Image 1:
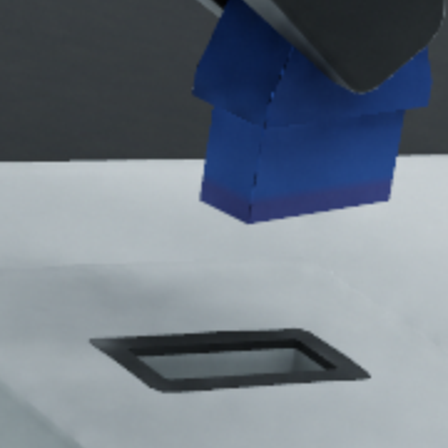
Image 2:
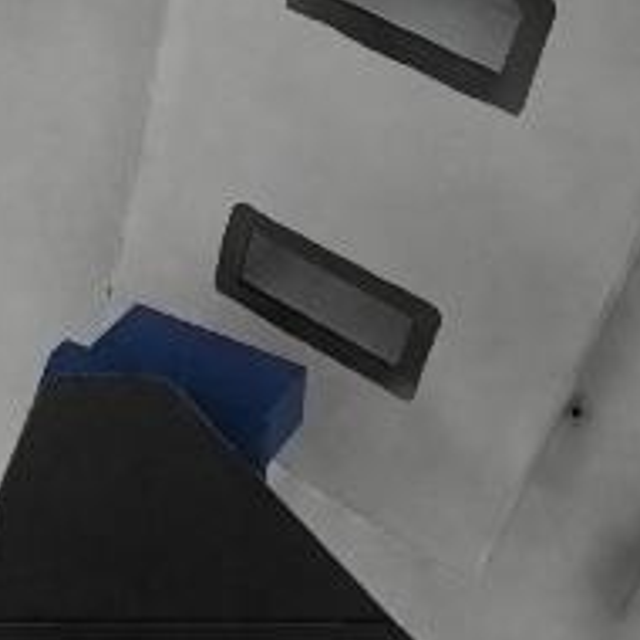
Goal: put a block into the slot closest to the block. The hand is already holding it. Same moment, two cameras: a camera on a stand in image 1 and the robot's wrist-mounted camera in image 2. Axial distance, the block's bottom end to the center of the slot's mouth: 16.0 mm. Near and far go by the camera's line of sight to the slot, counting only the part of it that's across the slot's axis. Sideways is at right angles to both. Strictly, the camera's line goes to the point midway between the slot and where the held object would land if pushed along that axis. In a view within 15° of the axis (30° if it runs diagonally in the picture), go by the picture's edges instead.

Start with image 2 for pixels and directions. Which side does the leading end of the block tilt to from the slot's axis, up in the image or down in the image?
up
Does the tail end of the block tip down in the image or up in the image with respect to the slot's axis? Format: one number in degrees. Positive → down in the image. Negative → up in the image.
+2
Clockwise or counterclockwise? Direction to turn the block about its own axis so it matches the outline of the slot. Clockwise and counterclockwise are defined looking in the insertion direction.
clockwise
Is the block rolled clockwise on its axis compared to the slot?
no
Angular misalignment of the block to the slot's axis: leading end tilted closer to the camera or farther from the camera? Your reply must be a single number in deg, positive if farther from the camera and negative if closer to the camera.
0
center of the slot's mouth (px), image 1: (233, 359)
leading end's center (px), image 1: (295, 200)
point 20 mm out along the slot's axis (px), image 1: (273, 157)
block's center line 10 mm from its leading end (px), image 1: (312, 97)
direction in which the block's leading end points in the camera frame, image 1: [-0.17, 0.92, 0.35]
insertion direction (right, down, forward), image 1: [-0.20, 0.92, 0.33]
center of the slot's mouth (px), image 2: (321, 300)
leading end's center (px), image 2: (218, 361)
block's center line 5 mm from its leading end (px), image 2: (190, 390)
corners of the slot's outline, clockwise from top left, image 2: (250, 227), (414, 319), (394, 373), (235, 282)
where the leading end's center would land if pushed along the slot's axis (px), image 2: (299, 281)
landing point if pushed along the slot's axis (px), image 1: (263, 361)
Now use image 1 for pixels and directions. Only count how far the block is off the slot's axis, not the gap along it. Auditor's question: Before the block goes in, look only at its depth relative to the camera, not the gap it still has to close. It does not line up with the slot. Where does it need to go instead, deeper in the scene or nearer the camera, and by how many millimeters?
Nearer the camera, 1 mm
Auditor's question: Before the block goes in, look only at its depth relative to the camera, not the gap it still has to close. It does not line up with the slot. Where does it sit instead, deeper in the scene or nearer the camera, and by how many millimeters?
Deeper in the scene, 1 mm
